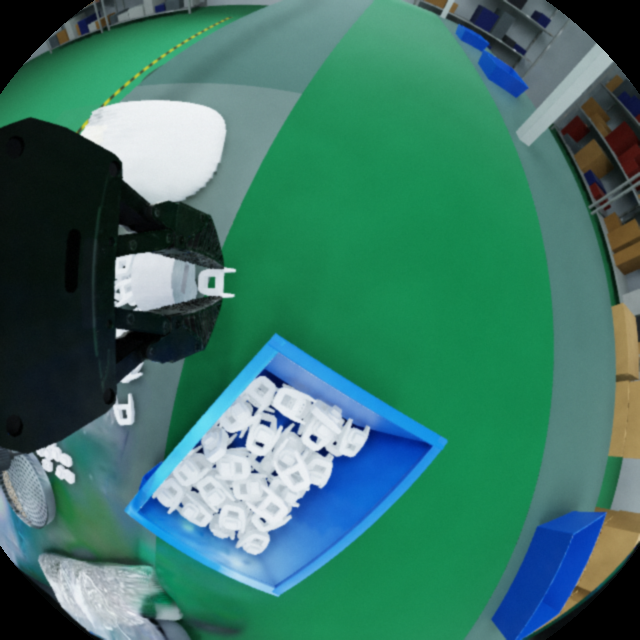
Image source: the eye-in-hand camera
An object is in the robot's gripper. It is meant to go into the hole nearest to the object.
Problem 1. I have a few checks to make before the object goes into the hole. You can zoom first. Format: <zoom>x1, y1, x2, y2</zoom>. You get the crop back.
<zoom>130, 240, 250, 360</zoom>
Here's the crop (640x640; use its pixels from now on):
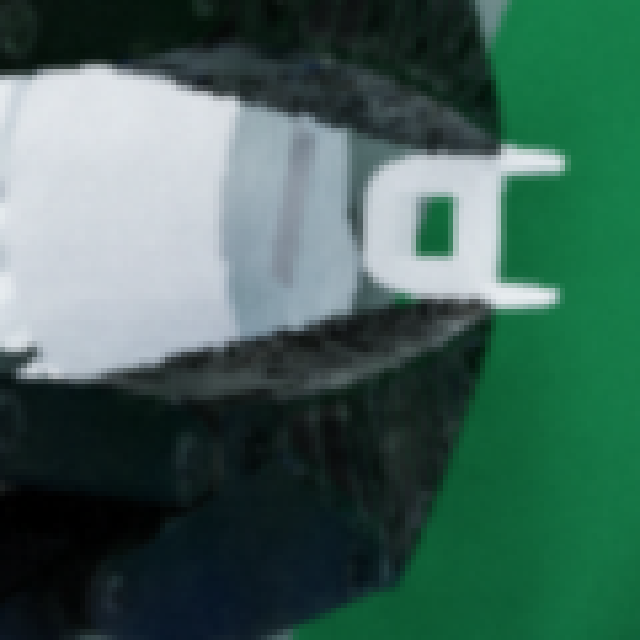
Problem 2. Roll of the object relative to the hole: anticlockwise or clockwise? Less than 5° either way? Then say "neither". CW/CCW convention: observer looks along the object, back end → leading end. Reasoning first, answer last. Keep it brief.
Across its leading end, its midline runs from (371, 274) to (376, 175)
Matched to the hole, that would run from (363, 271) to (384, 179)
So it's rolled about 18° anticlockwise
Final answer: anticlockwise
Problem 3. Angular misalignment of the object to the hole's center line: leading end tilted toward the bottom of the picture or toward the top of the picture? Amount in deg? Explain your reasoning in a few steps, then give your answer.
Leading end at (373, 225)
20 mm back along its center line: (490, 227)
If it were straight, that would be at (502, 229)
The difference has a component of 1.6 px toward the top of the picture
At about 6.93 px/mm, that's 1.6 / 6.93 = 0.2 mm
Its back end leans asin(0.2 / 20) = 1° that way, so its leading end points toward the bottom of the picture
Final answer: 1° down
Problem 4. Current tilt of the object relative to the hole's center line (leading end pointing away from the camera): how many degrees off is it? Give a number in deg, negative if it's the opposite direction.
+16
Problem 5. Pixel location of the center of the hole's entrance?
(293, 202)
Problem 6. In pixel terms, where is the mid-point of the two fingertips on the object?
(457, 226)
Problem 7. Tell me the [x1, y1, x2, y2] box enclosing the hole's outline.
[269, 111, 316, 293]
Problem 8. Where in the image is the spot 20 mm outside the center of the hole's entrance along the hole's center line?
(411, 205)
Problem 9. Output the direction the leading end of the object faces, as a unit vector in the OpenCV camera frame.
[-0.99, -0.07, 0.12]
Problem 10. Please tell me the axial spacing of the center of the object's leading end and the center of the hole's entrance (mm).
17.7
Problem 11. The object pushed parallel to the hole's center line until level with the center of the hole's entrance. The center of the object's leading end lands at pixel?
(265, 222)
